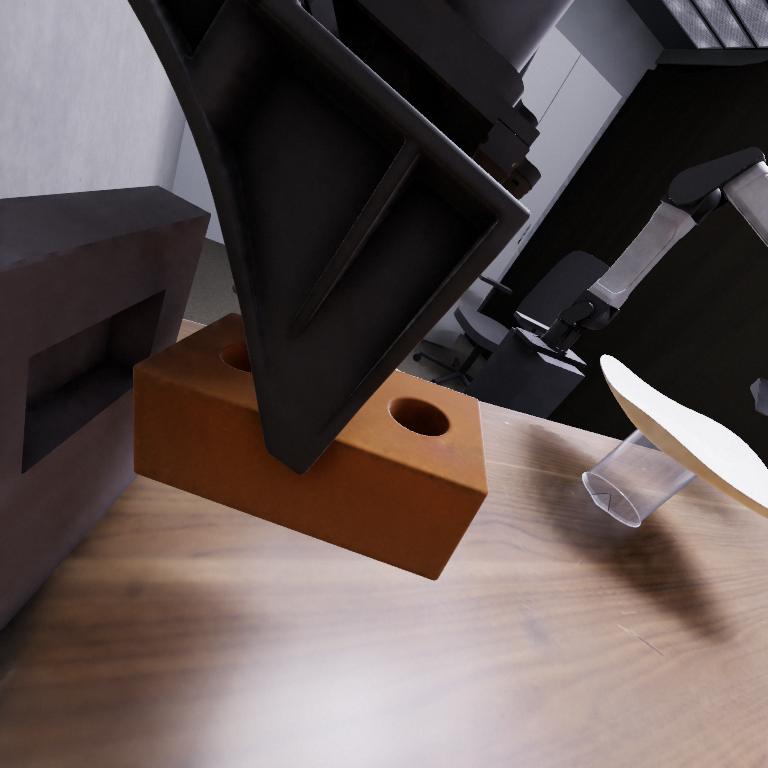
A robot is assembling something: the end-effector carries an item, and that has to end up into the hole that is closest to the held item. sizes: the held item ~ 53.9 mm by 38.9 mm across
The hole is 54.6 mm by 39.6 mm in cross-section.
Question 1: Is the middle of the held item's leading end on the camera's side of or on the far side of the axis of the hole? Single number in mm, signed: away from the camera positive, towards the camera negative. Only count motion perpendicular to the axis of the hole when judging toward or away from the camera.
14
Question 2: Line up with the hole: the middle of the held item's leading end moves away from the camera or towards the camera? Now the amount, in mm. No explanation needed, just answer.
Towards, 14 mm
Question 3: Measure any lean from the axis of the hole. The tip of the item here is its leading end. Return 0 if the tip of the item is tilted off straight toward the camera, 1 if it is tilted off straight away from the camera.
1
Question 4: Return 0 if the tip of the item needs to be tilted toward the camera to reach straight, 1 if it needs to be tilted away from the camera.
0
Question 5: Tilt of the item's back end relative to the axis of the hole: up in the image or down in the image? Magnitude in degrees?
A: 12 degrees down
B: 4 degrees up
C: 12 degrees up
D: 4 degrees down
B
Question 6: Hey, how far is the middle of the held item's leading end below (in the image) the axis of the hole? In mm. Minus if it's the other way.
-7
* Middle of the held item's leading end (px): (186, 383)
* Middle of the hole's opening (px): (102, 370)
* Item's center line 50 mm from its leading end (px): (321, 431)
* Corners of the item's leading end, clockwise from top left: (129, 365), (232, 310), (221, 393), (130, 473)
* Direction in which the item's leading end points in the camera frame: [-0.94, -0.33, 0.01]
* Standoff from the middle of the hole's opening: 19 mm
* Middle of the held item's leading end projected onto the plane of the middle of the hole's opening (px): (132, 358)
